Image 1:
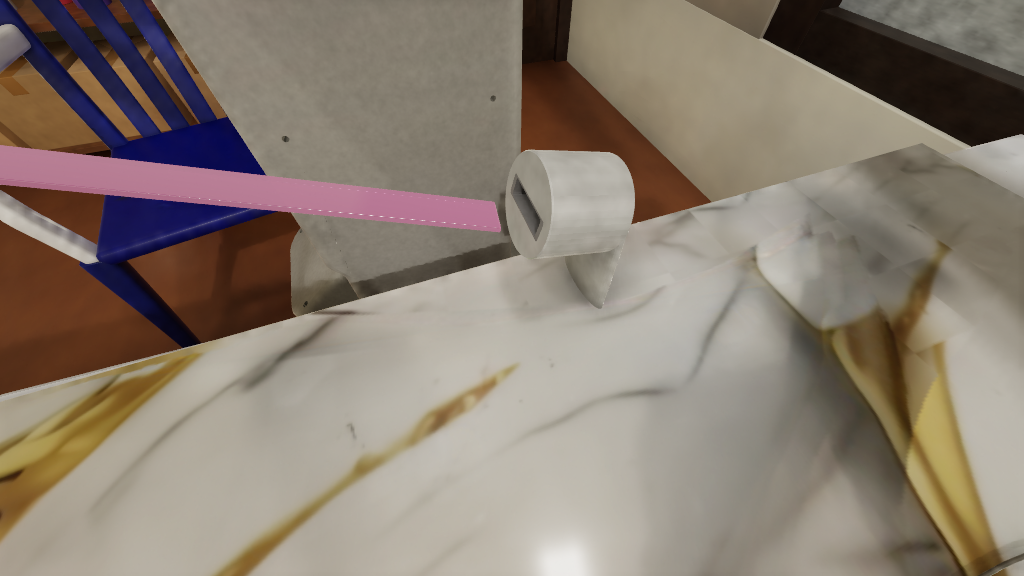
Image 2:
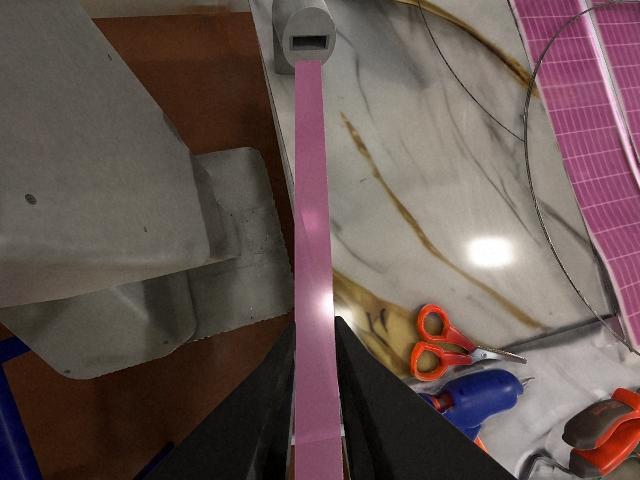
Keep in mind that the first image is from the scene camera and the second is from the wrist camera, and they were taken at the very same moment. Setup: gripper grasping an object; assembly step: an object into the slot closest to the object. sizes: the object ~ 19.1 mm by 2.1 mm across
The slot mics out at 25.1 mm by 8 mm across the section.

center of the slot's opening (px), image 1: [525, 206]
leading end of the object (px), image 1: [498, 216]
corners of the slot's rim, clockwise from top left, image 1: [517, 177], [540, 220], [534, 236], [512, 194]
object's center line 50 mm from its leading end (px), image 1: [362, 202]
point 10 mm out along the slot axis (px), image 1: [501, 207]
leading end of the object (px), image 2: [307, 61]
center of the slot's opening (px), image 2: [309, 42]
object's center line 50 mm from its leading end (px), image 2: [309, 112]
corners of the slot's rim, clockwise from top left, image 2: [292, 36], [326, 35], [325, 48], [292, 49]
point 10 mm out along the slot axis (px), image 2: [313, 51]
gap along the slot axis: 8.9 mm
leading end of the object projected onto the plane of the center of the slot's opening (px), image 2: [305, 53]
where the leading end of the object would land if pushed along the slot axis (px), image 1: [518, 215]

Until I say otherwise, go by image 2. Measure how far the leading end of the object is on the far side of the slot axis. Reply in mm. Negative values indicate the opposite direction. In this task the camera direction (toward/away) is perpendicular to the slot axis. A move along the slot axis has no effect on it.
5.1

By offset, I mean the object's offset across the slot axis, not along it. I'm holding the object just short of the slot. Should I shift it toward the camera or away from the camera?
I should shift it toward the camera.

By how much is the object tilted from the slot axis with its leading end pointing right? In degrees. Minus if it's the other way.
12

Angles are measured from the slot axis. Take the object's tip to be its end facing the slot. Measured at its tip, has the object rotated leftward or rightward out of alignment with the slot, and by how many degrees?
Rightward, 12°

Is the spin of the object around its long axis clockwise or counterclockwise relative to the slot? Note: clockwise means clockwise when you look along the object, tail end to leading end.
counterclockwise

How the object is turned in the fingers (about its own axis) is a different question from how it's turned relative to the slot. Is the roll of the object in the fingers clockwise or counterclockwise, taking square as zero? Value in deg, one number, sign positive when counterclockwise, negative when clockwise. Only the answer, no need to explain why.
2

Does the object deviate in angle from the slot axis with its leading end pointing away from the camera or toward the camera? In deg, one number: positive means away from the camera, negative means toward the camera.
5

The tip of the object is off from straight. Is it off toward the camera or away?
away

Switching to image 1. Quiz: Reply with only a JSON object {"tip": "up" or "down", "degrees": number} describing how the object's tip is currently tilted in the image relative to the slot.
{"tip": "down", "degrees": 8}
